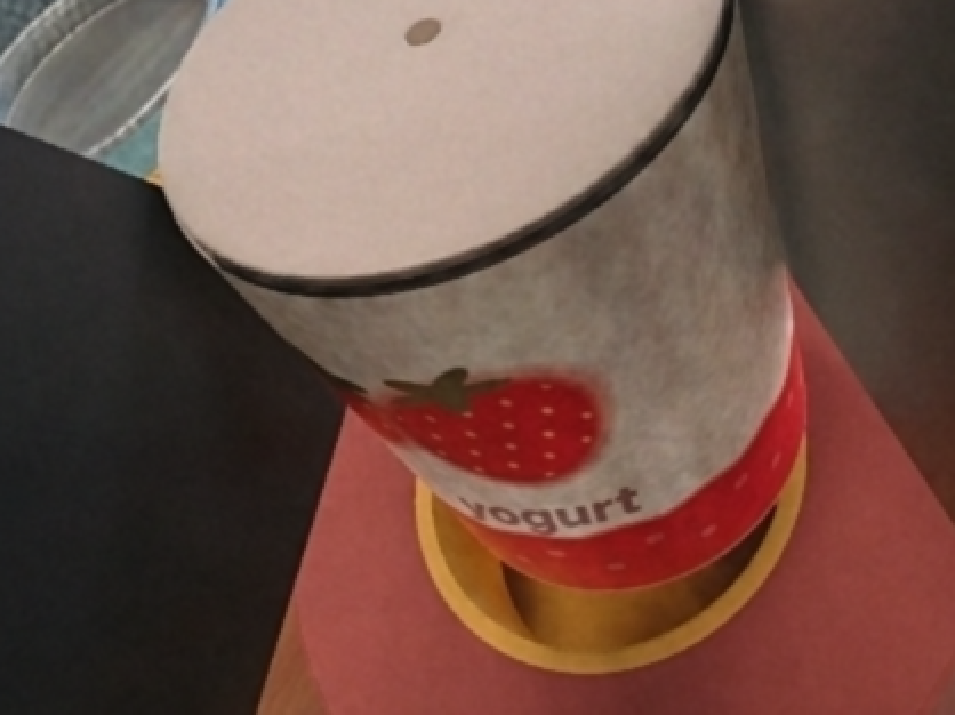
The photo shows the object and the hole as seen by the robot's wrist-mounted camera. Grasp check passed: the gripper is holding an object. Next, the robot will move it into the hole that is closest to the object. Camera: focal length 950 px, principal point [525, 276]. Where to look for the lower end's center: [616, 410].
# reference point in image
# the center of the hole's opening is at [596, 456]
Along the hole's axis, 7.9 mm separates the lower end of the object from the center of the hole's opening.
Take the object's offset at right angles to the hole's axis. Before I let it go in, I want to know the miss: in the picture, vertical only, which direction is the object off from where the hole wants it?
Up

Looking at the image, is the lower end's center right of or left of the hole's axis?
right

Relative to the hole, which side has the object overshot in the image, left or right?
Right

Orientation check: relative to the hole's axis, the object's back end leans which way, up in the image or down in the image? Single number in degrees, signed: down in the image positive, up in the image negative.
-2

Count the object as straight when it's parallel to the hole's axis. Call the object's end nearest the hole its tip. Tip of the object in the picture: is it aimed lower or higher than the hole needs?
lower

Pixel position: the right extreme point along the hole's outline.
[783, 423]

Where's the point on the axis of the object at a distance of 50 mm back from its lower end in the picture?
[475, 134]

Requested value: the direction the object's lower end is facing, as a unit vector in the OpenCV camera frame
[0.31, 0.57, 0.76]

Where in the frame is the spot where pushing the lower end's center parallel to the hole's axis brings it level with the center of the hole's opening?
[635, 436]

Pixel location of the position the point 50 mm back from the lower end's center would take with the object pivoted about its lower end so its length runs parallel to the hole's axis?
[424, 161]
